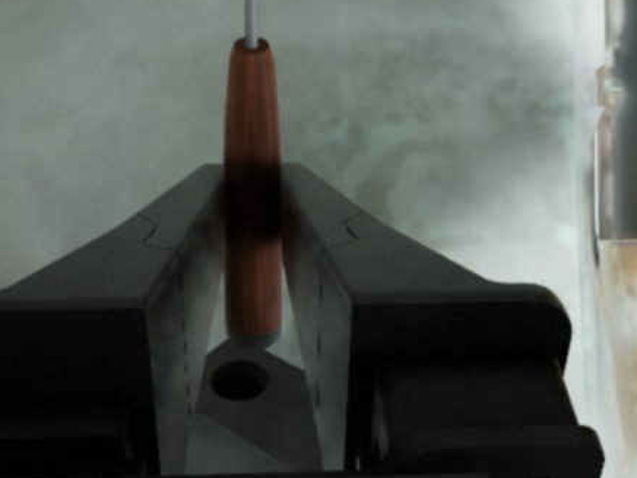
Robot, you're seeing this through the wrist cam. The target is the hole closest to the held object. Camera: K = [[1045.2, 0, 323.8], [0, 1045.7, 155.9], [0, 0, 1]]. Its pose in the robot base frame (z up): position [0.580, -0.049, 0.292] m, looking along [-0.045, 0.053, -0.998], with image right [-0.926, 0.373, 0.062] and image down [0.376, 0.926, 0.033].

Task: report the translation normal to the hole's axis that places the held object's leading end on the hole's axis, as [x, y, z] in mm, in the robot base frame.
[3.0, -1.2, 0.1]
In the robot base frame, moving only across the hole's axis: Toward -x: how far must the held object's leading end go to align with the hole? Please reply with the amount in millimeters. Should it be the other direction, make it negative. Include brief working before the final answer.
Move to the right ≈ -3.2 mm, along [-0.93, 0.36, -0.02]
Move further from the camera ≈ 0.0 mm, along [-0.16, -0.44, -0.88]
x: -3.2 × -0.93 + 0.0 × -0.16 = 3.0 mm
Final answer: -3.0
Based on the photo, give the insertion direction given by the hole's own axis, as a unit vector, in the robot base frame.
[0.33, 0.82, -0.47]
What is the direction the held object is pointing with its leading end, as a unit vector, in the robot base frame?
[0.31, 0.76, -0.57]
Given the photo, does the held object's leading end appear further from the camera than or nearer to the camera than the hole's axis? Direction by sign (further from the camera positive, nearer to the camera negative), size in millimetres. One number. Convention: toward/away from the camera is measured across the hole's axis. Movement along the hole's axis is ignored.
0.0
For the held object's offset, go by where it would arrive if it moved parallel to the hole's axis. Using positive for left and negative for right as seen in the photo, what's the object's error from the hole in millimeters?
-3.2 mm
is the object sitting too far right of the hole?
yes
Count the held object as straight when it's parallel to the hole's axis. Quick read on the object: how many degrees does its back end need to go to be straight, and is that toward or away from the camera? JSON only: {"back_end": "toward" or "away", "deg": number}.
{"back_end": "away", "deg": 7}
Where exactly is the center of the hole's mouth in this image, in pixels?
x=239, y=380
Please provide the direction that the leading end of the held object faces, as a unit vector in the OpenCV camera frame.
[-0.03, 0.80, 0.59]
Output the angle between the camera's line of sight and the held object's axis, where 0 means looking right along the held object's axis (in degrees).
44°
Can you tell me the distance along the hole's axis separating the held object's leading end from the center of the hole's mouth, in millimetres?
12.4 mm
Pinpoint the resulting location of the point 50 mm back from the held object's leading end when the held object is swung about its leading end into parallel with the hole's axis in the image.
x=251, y=124
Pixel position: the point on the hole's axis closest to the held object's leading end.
x=238, y=335
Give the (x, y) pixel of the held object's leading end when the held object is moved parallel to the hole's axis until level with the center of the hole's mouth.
x=254, y=379
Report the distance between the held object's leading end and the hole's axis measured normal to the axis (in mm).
3.2 mm
